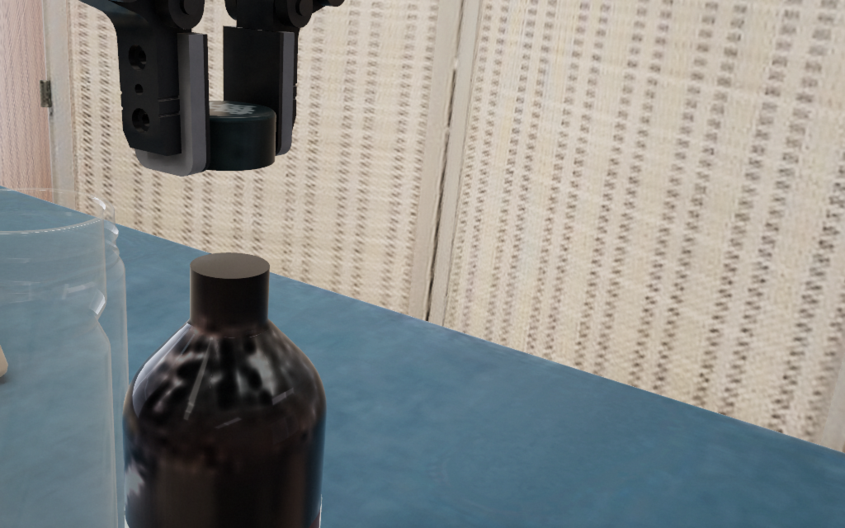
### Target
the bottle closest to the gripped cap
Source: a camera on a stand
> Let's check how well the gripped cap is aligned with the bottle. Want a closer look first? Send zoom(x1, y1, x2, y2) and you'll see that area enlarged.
zoom(30, 20, 330, 320)
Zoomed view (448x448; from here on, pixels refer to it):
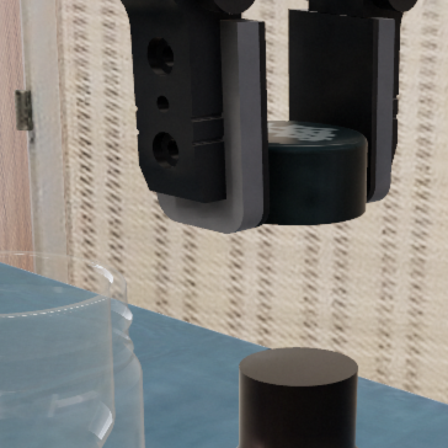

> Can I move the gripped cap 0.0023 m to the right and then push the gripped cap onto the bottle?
Yes. It's already straight, so go ahead.

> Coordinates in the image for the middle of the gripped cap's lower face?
(289, 208)

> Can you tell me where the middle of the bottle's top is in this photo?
(299, 365)

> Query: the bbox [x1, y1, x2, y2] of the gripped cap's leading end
[210, 191, 366, 226]

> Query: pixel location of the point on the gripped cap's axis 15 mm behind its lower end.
(288, 131)

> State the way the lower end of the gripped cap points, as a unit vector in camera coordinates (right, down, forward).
[-0.08, 0.94, 0.34]

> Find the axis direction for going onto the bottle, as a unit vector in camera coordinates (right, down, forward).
[-0.09, 0.94, 0.32]

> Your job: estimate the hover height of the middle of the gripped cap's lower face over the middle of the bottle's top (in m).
0.0332 m

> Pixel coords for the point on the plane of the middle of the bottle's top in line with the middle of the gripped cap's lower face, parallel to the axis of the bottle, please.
(287, 365)

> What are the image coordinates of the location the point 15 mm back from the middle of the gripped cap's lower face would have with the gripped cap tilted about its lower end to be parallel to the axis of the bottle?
(290, 131)
